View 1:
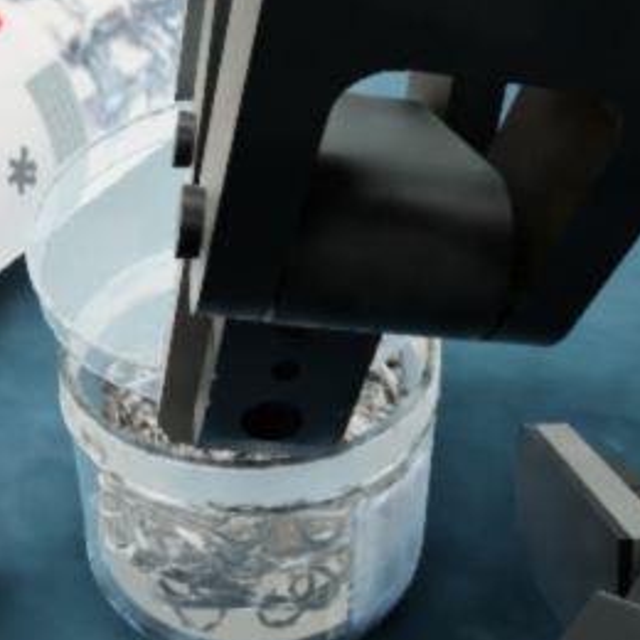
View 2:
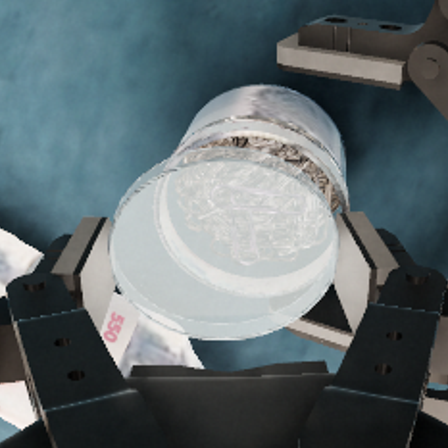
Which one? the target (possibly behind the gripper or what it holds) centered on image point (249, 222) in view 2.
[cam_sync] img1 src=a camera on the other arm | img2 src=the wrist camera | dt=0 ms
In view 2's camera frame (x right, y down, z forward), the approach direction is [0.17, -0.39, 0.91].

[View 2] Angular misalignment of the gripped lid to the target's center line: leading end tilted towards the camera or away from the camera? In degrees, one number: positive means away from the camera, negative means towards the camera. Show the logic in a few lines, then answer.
Leading end at x=223, y=245
10 mm back along its center line: x=224, y=268
If it were straight, that would be at x=216, y=267
The difference has a component of 0.3 px away from the camera
At about 3.01 px/mm, that's 0.3 / 3.01 = 0.1 mm
Its tail end leans asin(0.1 / 10) = 1° that way, so its leading end points towards the camera
Answer: -1
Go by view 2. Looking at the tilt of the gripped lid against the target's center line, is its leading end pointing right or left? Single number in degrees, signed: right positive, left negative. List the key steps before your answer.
Leading end at x=223, y=245
10 mm back along its center line: x=224, y=268
If it were straight, that would be at x=216, y=267
The difference has a component of 7.4 px right
At about 3.87 px/mm, that's 7.4 / 3.87 = 1.9 mm
Its tail end leans asin(1.9 / 10) = 11° that way, so its leading end points left
Answer: -11
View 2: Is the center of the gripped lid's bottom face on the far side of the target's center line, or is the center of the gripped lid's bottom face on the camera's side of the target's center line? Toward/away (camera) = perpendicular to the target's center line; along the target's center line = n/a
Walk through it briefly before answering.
View 2: leading end at x=223, y=245, target at x=249, y=222
View 1: leading end at x=240, y=243, target at x=247, y=328
Let g be the gap along the axis, d the offset away from view 2's camera, and s the offset to the right in view 2
s ≈ -5.3 mm
In view 2 it looks 7.9 mm out along the axis: 0.55 g + 0.84 d + 0.02 s = 7.9
In view 1 it looks 12.7 mm out along the axis: 0.8 g + 0.13 d - 0.59 s = 12.7
Solving: g = 11.7 mm, d = 1.9 mm
Answer: Far side
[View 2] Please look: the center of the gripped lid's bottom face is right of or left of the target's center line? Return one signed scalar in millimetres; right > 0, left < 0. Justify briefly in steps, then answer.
Leading end at x=223, y=245, target at x=249, y=222
Gap along the axis ≈ 11.8 mm
Pushed straight on, it lands at x=230, y=222
Its miss has a component of 18.2 px left
Scale that way ≈ 3.46 px/mm
Offset = 18.2 / 3.46 = 5.3 mm
Answer: -5.3
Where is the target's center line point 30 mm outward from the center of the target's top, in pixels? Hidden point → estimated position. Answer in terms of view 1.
x=242, y=151
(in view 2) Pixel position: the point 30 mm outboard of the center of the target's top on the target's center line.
x=233, y=286
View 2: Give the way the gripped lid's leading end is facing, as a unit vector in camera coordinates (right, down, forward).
[-0.02, -0.44, 0.90]
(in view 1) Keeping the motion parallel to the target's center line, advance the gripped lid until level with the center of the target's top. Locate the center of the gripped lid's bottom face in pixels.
x=242, y=307
